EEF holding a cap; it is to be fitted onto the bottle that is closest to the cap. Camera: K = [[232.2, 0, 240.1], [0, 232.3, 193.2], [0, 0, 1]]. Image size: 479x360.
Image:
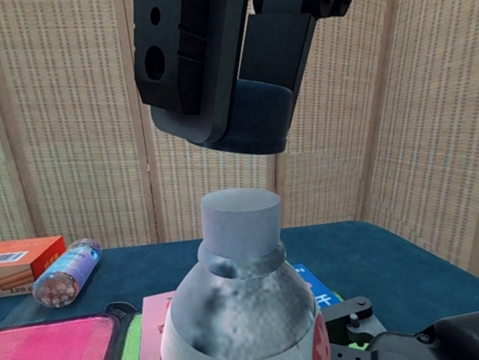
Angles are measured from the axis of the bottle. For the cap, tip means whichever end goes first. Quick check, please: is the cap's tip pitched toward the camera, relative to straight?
No

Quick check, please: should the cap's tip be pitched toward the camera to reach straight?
Yes

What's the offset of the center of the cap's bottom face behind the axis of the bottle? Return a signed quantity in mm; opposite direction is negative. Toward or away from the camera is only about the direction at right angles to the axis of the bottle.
+1.1

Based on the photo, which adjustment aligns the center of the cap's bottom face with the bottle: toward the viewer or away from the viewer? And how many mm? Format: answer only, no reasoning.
Toward, 1.1 mm
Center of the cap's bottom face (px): (235, 144)
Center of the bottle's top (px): (240, 197)
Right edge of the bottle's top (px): (280, 197)
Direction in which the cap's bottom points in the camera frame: [-0.12, 0.93, 0.35]
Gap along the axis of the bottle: 17.8 mm
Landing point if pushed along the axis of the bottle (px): (236, 196)
